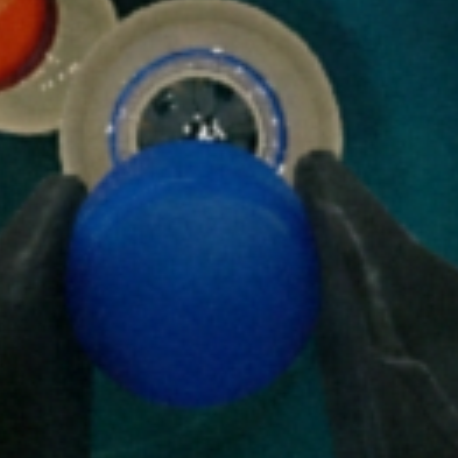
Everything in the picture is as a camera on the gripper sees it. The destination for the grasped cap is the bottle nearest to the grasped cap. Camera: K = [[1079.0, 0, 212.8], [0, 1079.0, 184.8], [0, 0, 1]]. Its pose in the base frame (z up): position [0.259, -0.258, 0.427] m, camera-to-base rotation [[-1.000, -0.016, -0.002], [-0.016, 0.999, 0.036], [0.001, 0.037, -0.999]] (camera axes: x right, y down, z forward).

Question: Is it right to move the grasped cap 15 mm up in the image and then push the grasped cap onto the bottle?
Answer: Not yet. Swing the grasped cap's tail end 13 degrees up in the image, pivoting on its leading end. Then make that move, and guide it straight on.
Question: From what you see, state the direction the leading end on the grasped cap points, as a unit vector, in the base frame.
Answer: [0.04, -0.23, -0.97]
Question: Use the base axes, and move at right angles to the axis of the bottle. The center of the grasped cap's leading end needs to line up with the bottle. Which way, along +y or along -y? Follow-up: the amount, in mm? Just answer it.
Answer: -y, 15 mm
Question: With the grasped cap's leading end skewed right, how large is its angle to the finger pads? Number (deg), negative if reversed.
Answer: -1
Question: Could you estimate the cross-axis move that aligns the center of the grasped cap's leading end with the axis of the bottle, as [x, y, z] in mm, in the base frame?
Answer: [0.4, -15.4, 0.0]
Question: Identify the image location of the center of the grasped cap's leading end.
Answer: (192, 257)
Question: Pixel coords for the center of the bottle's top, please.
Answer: (196, 137)
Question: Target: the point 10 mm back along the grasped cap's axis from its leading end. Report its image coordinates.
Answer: (194, 286)
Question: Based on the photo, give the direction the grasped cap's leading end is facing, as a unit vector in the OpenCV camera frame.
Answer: [-0.04, -0.27, 0.96]
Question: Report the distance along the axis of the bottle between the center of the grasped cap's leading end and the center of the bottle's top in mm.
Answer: Can't tell exactly when looking along the axis: roughly 37 to 56 mm. A look from the side would help.
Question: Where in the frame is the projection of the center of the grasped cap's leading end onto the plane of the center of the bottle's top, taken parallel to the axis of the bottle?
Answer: (197, 232)
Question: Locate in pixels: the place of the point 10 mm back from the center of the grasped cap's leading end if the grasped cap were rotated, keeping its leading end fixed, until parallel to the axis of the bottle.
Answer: (191, 266)
